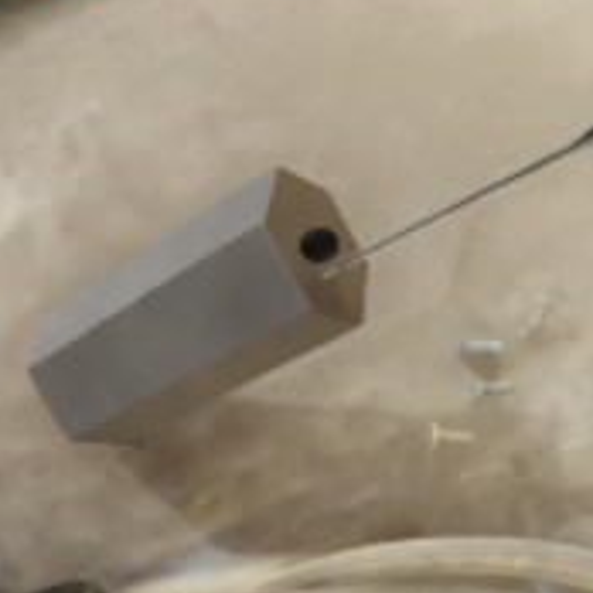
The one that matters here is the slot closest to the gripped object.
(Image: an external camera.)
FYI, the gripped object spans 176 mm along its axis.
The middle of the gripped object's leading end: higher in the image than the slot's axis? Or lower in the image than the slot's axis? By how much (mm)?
Lower, 3 mm
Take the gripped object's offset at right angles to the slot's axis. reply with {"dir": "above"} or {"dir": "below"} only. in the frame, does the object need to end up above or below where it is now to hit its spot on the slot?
{"dir": "above"}
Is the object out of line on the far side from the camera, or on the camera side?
On the camera side, 4 mm.
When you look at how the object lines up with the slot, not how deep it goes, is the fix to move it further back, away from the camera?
Yes
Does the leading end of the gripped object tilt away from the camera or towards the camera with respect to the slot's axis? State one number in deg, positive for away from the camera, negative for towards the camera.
0
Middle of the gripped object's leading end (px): (319, 276)
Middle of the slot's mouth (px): (320, 244)
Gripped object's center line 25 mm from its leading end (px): (537, 164)
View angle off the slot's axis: 62 degrees
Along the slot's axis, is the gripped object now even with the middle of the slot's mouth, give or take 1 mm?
Yes
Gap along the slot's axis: 1 mm
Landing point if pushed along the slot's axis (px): (315, 278)
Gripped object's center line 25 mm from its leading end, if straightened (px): (537, 162)
